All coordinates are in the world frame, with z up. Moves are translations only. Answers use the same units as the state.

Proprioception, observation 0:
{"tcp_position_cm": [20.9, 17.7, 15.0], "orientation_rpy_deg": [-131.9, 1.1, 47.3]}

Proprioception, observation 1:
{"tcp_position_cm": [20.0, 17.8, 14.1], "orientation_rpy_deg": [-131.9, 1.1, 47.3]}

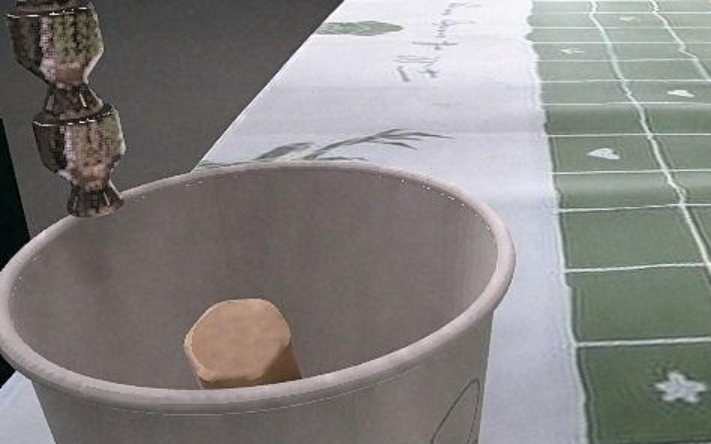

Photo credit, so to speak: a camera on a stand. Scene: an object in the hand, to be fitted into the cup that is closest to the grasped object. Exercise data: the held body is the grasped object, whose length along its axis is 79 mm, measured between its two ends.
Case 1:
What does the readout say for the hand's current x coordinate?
20.0 cm
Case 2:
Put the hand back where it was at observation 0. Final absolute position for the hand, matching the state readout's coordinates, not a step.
[20.9, 17.7, 15.0]
